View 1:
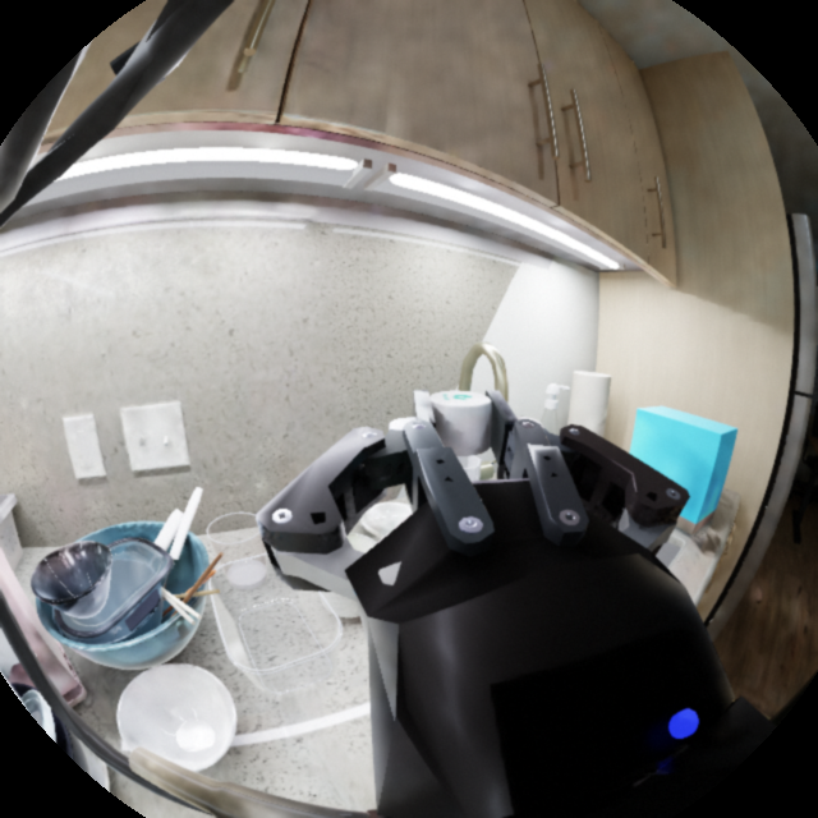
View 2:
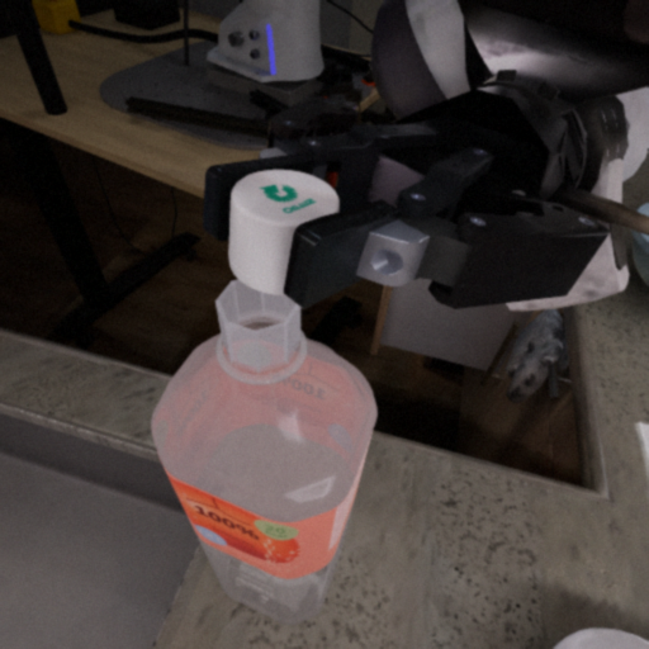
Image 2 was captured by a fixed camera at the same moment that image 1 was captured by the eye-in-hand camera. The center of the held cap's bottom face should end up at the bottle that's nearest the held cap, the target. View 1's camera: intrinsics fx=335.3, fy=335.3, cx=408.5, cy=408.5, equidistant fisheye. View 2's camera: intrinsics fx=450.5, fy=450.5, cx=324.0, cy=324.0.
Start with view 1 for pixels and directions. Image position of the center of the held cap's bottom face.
(458, 443)
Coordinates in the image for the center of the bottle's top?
(456, 460)
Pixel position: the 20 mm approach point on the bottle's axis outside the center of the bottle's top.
(459, 424)
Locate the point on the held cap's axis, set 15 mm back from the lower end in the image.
(459, 414)
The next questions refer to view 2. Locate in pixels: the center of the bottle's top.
(258, 301)
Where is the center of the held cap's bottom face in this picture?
(282, 261)
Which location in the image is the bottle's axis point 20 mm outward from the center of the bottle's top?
(254, 252)
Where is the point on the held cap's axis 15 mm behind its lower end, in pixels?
(284, 219)
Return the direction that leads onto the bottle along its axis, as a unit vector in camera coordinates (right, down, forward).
[-0.05, 0.67, 0.74]
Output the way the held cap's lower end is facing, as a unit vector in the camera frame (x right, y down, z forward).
[-0.11, 0.70, 0.71]
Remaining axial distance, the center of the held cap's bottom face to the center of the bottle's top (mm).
12.7 mm
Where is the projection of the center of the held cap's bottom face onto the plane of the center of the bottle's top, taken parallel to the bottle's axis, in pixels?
(283, 290)
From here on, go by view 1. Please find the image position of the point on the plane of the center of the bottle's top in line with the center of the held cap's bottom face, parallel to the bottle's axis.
(456, 466)
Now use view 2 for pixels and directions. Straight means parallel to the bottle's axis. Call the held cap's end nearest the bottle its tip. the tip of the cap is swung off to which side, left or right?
left
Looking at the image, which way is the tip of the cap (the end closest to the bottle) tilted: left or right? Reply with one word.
left
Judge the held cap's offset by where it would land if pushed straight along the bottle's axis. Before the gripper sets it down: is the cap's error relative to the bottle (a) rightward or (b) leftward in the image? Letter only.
a
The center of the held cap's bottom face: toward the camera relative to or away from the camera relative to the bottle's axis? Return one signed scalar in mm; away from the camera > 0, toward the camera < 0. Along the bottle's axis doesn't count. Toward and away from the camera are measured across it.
4.6
